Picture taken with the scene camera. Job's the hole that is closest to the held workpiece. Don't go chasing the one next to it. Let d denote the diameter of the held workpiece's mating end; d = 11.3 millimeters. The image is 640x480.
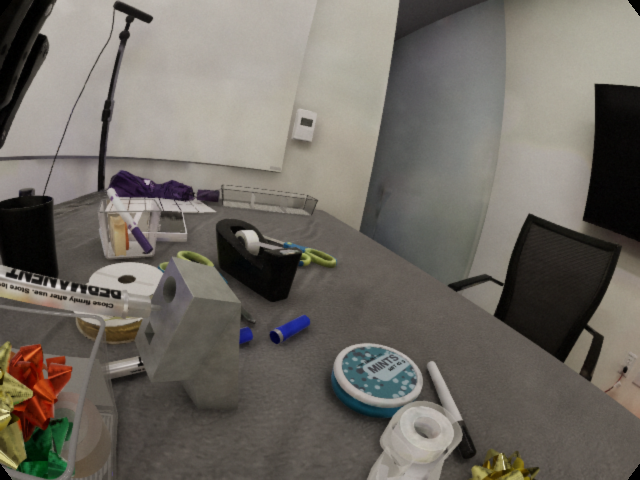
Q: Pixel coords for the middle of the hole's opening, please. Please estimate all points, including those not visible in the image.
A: (169, 289)
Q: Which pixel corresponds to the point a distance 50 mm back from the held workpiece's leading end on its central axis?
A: (68, 295)
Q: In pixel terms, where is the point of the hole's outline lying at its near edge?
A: (176, 290)
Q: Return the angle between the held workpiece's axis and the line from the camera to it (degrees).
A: 66°
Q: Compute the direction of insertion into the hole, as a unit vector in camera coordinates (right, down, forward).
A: [0.48, 0.26, 0.84]
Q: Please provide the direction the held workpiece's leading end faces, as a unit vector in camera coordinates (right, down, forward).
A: [0.54, 0.23, 0.81]
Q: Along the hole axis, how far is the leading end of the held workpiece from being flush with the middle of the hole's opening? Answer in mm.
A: 2 mm
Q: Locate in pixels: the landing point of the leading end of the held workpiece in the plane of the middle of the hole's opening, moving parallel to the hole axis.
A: (164, 308)
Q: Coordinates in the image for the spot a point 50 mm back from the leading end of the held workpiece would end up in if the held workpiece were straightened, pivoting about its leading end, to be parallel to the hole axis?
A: (69, 293)
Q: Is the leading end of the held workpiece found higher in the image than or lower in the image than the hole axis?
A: Lower
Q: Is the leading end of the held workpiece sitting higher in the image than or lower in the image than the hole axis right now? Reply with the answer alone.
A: Lower
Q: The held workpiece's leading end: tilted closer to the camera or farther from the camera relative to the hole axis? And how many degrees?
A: Closer, 4°
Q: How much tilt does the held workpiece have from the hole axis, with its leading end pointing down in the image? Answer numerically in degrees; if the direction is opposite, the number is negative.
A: -1
